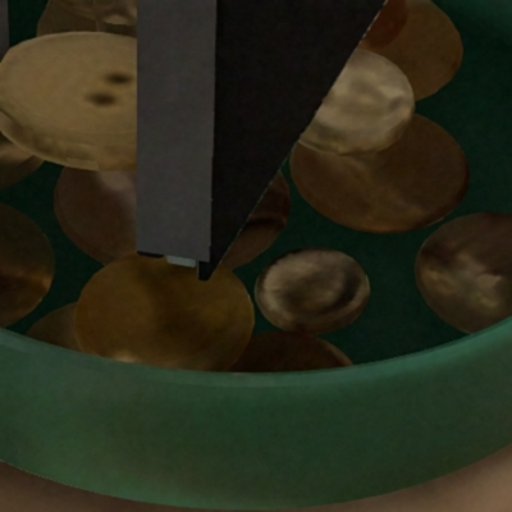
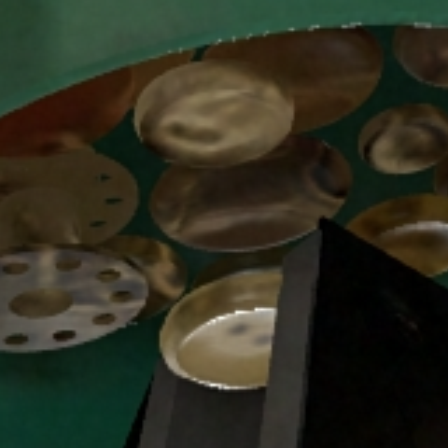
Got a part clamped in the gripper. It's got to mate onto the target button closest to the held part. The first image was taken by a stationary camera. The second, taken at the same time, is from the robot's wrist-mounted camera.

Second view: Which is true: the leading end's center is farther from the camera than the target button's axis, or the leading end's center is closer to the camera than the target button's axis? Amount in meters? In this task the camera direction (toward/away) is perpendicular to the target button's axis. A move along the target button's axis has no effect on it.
0.0055 m farther
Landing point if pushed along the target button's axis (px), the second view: (239,231)
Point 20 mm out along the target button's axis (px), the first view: (159,31)
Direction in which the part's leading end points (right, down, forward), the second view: [-0.09, -0.68, 0.73]
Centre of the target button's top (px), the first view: (173,189)
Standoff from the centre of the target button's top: 0.0099 m
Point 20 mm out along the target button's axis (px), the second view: (281,380)

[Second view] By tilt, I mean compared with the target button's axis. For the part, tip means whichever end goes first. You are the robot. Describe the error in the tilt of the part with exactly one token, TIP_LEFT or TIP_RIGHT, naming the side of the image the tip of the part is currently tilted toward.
TIP_RIGHT

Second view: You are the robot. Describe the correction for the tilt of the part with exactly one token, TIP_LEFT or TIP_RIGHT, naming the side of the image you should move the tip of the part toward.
TIP_LEFT
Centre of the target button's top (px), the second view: (253,203)
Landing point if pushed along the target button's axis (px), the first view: (112,194)

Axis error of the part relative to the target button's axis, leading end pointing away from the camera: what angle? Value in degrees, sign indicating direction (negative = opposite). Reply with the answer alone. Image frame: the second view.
4

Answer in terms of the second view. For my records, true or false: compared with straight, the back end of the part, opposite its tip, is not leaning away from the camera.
True
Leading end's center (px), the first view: (102,118)
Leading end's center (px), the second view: (252,313)
